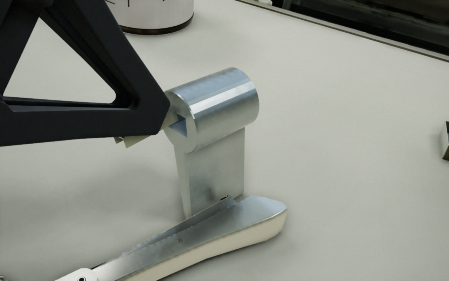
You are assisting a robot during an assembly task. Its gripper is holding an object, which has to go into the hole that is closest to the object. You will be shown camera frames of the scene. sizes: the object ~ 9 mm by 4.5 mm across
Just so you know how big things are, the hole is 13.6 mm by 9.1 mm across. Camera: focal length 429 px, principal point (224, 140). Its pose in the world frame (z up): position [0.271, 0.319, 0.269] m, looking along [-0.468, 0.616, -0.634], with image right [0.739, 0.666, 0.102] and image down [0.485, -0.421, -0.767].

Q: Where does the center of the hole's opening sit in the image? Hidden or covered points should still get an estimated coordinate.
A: (176, 122)
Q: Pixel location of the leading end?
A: (171, 114)
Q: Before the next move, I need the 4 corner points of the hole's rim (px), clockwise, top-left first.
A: (166, 107), (185, 118), (187, 137), (168, 126)
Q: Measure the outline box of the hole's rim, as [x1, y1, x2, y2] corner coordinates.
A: [166, 107, 187, 137]
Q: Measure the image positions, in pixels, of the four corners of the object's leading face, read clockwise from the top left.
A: (163, 107), (175, 110), (178, 120), (166, 117)
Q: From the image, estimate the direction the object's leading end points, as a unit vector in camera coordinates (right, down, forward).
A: [0.73, -0.44, 0.52]
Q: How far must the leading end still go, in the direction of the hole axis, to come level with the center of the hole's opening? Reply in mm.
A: 2 mm
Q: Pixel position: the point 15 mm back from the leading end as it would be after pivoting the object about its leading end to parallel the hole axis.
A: (140, 126)
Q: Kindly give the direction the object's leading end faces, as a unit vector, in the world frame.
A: [0.08, 0.99, 0.09]
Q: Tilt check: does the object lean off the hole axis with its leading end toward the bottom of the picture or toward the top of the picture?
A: up
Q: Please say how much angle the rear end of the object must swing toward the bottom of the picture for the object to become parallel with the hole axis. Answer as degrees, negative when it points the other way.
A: -5
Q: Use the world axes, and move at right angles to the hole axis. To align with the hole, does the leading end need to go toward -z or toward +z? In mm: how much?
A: 4 mm -z
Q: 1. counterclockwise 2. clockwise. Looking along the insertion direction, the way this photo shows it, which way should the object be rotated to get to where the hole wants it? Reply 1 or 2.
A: 2
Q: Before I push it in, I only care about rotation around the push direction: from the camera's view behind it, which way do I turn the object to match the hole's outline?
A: Clockwise
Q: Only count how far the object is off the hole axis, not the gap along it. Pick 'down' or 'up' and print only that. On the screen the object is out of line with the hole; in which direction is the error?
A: up
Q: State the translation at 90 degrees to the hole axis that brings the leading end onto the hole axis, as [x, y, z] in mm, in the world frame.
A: [1.6, -0.2, -4.1]
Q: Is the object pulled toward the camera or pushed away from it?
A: pulled
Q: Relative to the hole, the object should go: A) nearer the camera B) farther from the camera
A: B
